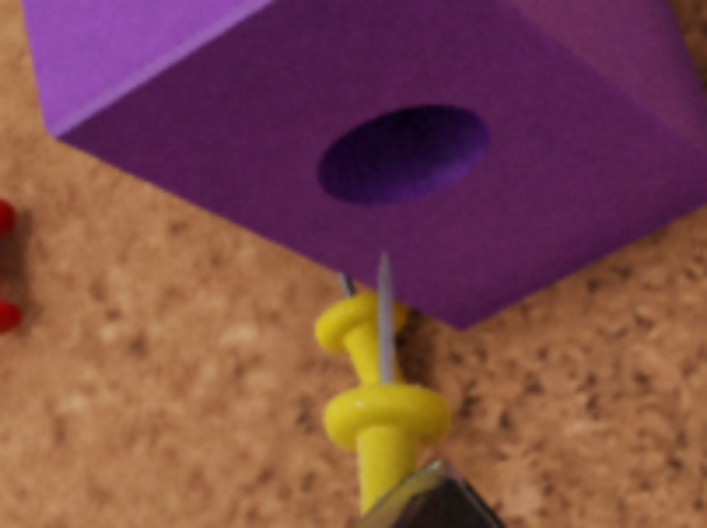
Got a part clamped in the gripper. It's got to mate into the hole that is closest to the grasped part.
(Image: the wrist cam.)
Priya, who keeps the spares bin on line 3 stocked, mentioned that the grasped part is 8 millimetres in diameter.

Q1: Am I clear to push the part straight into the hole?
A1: Not yet. Tilt the part's back end 13° right and 2° farther from the camera, pivoting on its leading end. Move the part 3.0 mm right and 3.8 mm farther from the camera. Then slide it straight in.
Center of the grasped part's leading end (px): (384, 250)
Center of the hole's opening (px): (404, 156)
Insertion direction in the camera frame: [-0.24, -0.84, 0.49]
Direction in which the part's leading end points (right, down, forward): [-0.02, -0.86, 0.51]
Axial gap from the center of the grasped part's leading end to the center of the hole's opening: 8.6 mm
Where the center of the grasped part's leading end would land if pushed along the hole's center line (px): (353, 141)
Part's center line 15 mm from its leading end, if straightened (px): (442, 457)
